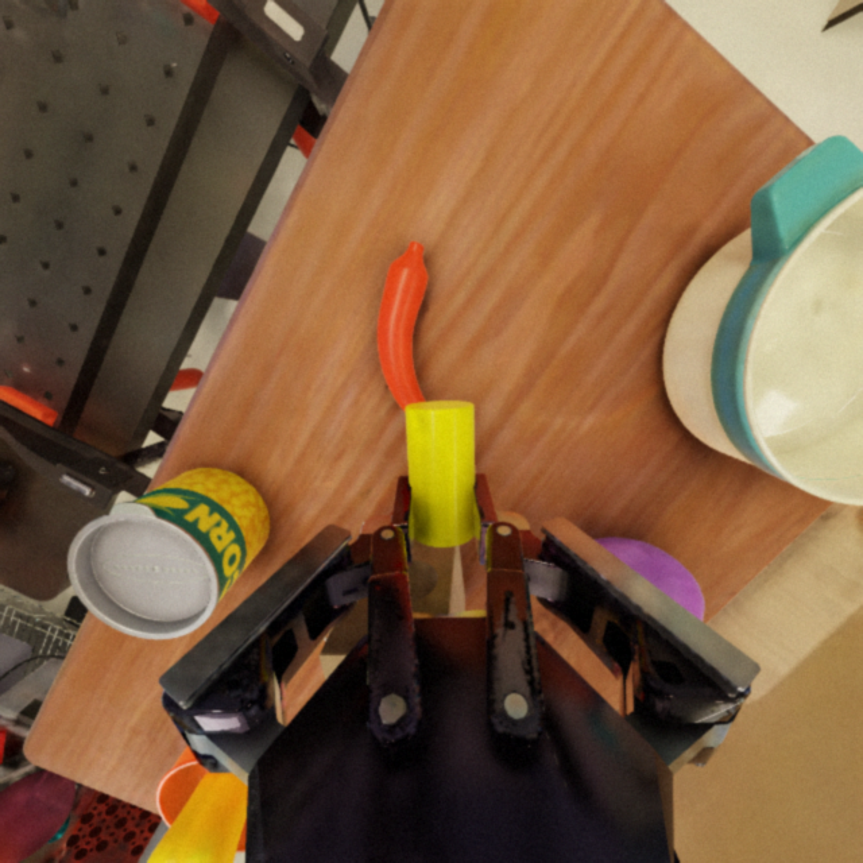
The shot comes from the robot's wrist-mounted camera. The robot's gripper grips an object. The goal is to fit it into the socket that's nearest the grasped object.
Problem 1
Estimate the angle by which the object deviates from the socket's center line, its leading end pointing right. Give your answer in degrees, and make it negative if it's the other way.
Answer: -5.0
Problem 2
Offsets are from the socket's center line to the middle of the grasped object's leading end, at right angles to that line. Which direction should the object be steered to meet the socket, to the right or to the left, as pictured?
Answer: It should be steered to the left.
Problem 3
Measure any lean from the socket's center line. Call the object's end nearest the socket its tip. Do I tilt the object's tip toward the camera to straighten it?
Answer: No.
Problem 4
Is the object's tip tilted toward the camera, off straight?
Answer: Yes.
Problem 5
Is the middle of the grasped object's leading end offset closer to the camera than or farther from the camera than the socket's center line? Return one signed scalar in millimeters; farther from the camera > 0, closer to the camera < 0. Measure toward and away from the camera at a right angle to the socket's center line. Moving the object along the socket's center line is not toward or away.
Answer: 1
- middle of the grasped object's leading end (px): (443, 531)
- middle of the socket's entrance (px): (405, 580)
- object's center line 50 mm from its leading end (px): (440, 426)
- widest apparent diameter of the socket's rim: 66 px
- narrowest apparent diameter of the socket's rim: 42 px
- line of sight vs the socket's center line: 53.2°
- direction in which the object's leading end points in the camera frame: [0.04, 0.98, 0.20]
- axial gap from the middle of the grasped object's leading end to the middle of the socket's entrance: 22 mm
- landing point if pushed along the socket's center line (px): (448, 571)
